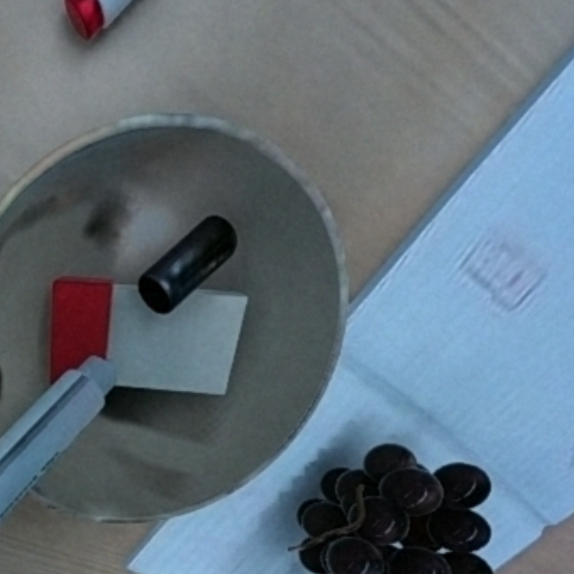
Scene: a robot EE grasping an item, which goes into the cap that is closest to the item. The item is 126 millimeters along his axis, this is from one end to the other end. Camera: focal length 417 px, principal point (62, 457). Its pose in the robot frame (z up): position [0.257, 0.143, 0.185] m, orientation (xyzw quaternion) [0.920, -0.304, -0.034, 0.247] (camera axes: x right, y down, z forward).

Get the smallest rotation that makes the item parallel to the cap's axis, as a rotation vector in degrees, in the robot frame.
[0, -12, 1]
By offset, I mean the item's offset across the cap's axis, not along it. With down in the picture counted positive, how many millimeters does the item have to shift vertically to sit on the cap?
-5.9 mm
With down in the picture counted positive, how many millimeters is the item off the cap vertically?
5.9 mm
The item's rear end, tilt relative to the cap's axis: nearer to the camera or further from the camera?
nearer
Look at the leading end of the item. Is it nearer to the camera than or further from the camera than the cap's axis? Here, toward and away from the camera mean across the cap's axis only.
nearer
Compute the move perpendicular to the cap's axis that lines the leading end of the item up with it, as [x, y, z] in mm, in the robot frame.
[-1.5, 4.9, -3.6]
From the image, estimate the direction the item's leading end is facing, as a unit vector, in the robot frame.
[0.83, -0.01, -0.56]
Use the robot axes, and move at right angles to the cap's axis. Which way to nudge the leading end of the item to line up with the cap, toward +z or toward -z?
-z
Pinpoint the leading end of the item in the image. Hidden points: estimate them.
(112, 360)
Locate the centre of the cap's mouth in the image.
(153, 296)
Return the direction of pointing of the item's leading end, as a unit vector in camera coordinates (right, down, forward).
[0.63, -0.71, 0.32]
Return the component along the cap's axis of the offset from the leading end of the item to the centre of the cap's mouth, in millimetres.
25.0 mm
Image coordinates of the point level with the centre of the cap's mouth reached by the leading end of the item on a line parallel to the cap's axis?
(168, 308)
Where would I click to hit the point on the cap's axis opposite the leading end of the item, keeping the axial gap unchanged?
(97, 347)
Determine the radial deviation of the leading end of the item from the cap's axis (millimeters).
6.3 mm
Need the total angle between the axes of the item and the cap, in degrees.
12 degrees
